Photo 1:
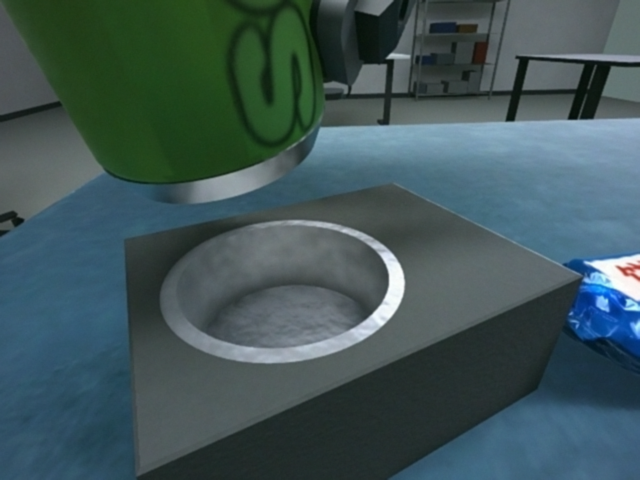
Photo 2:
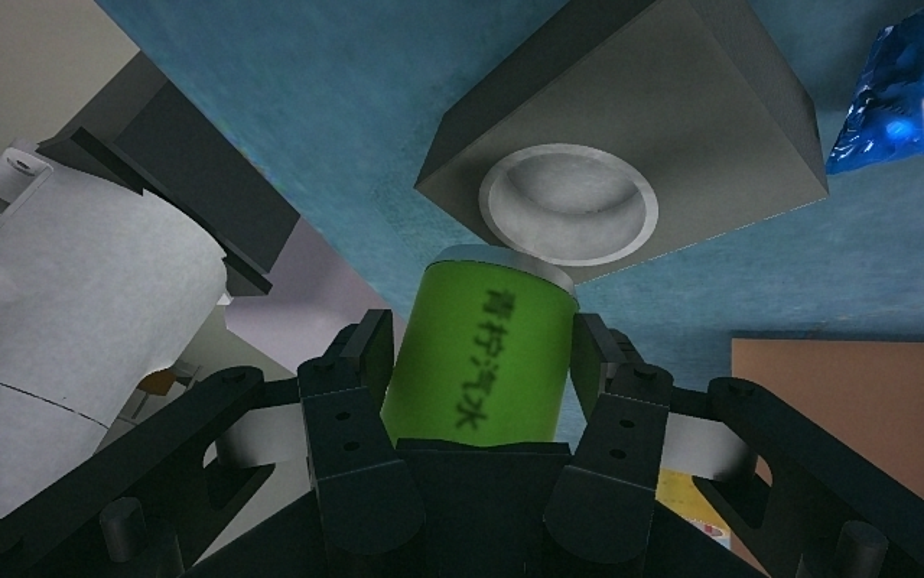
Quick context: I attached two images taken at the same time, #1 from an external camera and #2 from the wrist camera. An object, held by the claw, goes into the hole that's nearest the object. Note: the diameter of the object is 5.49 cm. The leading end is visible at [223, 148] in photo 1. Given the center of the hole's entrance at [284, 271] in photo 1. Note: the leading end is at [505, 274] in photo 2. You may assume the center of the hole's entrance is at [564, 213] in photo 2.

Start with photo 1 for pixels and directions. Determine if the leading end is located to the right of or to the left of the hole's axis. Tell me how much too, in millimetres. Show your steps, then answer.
Leading end at [223, 148], hole at [284, 271]
Gap along the axis ≈ 33.5 mm
Pushed straight in, it lands at [240, 258]
Its miss has a component of 43.0 px to the left
Scale that way ≈ 3.44 px/mm
Offset = 43.0 / 3.44 = 12.5 mm
Answer: Left, 12.5 mm
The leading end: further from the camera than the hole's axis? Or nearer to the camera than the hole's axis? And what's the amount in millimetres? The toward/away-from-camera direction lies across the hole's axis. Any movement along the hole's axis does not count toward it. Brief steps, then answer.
Photo 1: leading end at [223, 148], hole at [284, 271]
Photo 2: leading end at [505, 274], hole at [564, 213]
Let g be the gap along the axis, d the offset away from photo 1's camera, and s the offset to the right in photo 1
s ≈ -12.5 mm
In photo 1 it looks 32.8 mm out along the axis: 0.83 g + 0.55 d + 0.04 s = 32.8
In photo 2 it looks 24.0 mm out along the axis: 0.75 g - 0.56 d - 0.36 s = 24.0
Solving: g = 33.5 mm, d = 10.0 mm
Answer: Further, 10.0 mm
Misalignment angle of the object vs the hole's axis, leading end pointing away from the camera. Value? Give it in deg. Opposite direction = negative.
11
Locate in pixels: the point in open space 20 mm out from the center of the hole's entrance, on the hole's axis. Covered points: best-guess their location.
[279, 206]
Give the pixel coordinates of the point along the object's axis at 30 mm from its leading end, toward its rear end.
[178, 14]
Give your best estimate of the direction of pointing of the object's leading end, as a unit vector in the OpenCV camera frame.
[0.13, 0.74, 0.66]
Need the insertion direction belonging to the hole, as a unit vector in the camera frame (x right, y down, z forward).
[0.02, 0.87, 0.48]
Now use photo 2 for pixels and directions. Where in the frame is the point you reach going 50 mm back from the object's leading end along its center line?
[468, 417]
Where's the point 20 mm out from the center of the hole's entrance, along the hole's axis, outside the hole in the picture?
[556, 254]
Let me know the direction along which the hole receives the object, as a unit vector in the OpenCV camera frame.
[0.25, -0.82, 0.51]
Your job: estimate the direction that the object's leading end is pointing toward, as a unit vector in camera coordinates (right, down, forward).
[0.26, -0.92, 0.28]
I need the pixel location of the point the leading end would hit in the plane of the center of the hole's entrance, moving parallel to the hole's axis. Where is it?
[523, 203]
